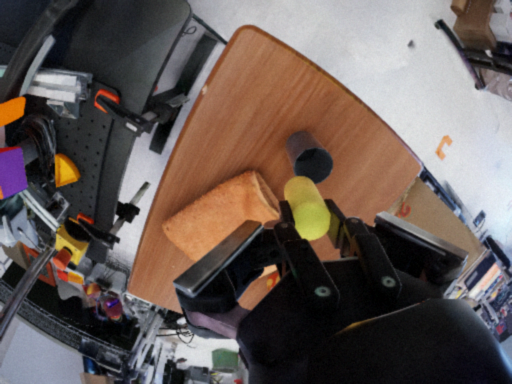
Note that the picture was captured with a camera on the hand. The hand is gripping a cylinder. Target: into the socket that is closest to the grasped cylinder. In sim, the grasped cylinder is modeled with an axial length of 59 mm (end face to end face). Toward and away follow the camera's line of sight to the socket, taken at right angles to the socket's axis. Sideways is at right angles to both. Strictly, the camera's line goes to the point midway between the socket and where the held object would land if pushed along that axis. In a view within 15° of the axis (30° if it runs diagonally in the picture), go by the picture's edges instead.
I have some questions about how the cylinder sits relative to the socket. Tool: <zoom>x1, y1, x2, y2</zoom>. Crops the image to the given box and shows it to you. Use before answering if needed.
<zoom>210, 110, 370, 270</zoom>
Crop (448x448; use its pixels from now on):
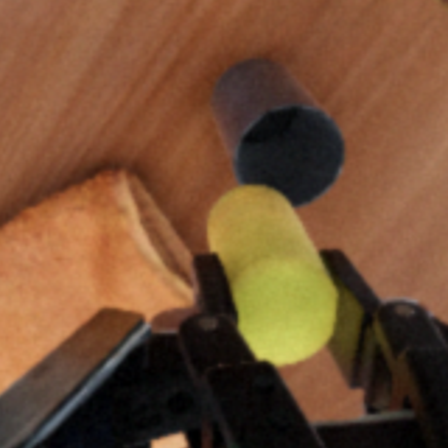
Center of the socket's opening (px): [290, 159]
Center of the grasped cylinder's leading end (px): [251, 227]
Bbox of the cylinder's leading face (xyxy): [207, 184, 295, 267]
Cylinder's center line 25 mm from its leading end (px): [262, 258]
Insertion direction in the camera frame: [-0.03, -0.52, 0.85]
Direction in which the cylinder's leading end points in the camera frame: [0.05, -0.37, 0.93]
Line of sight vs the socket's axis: 30°
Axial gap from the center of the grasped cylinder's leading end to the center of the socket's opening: 3.44 cm
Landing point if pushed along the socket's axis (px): [233, 179]
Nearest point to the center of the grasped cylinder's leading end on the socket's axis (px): [316, 204]
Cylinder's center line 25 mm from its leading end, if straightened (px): [267, 271]

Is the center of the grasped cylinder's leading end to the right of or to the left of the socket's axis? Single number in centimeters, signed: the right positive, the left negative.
-2.27

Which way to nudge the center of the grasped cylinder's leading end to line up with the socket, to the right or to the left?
Right

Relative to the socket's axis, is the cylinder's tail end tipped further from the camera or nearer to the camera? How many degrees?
Nearer, 11°
